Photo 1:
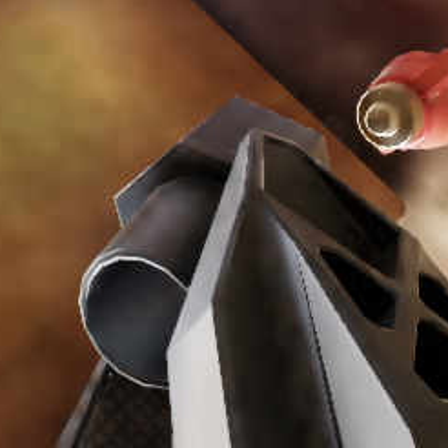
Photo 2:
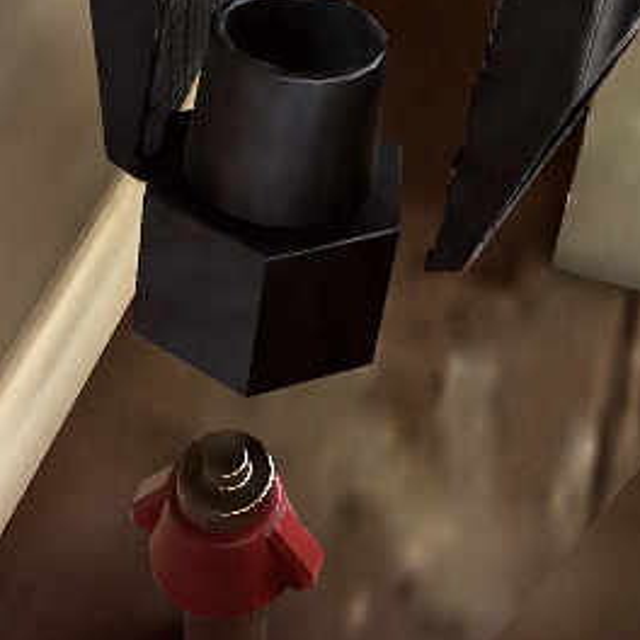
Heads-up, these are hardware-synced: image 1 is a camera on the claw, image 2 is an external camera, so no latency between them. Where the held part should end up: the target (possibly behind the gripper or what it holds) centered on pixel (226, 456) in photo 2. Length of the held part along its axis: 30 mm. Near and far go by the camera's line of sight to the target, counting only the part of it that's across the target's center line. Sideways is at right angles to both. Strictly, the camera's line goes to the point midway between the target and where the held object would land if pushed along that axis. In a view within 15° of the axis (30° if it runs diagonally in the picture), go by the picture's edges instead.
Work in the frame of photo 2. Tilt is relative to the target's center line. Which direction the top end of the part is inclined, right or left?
It is inclined to the right.

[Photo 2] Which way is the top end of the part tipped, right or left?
It's tipped right.

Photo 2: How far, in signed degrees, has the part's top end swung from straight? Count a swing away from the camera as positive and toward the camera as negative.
+12.7°

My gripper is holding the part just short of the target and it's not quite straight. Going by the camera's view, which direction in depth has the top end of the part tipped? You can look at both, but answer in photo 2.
Away from the camera

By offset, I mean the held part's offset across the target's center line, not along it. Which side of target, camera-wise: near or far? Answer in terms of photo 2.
Near.

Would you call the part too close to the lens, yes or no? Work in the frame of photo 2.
Yes

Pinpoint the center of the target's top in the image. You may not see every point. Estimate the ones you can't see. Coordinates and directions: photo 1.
(377, 122)

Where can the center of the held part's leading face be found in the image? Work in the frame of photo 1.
(256, 184)

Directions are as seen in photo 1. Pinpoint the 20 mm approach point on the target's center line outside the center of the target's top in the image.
(320, 150)

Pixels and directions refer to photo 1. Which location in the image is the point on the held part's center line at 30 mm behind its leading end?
(142, 321)

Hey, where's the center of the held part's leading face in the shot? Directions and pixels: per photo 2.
(259, 305)

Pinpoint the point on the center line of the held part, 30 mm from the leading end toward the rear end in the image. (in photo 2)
(300, 29)

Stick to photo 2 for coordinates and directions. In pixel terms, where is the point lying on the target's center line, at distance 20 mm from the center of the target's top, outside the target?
(226, 353)

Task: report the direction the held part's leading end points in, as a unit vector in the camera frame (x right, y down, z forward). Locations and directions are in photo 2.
[-0.18, 0.83, 0.53]

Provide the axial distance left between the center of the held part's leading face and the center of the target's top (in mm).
31.8 mm

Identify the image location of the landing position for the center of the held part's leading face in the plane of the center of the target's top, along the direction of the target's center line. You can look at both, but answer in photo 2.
(253, 477)

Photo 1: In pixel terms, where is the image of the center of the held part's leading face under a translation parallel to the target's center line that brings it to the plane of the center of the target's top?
(358, 132)

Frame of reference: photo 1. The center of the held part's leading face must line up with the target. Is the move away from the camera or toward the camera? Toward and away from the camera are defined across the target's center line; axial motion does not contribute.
toward

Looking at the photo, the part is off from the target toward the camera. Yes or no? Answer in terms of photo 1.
No

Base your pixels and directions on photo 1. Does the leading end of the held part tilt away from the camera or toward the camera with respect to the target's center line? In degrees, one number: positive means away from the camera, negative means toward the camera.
5.0
